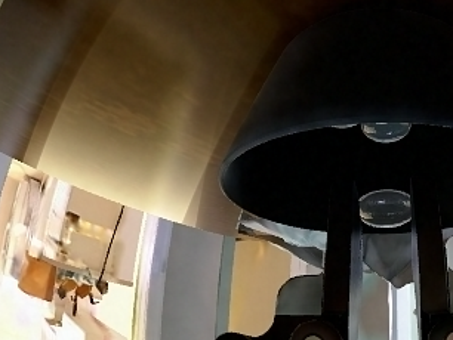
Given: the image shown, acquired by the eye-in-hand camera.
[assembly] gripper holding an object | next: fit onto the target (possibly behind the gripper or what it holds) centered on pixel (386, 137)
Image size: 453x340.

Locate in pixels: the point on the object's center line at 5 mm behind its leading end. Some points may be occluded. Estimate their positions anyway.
(386, 213)
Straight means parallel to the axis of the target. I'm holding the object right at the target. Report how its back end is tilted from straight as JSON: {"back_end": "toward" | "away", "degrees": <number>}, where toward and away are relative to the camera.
{"back_end": "toward", "degrees": 3}
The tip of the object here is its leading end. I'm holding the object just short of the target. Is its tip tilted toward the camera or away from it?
Away from the camera.
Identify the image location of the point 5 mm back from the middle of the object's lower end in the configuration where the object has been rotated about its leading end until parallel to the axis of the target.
(386, 213)
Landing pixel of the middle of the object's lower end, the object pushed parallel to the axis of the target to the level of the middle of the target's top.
(384, 126)
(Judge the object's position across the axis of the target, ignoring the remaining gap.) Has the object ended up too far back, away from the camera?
No
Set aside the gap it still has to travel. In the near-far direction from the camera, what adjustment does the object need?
Move it farther from the camera.
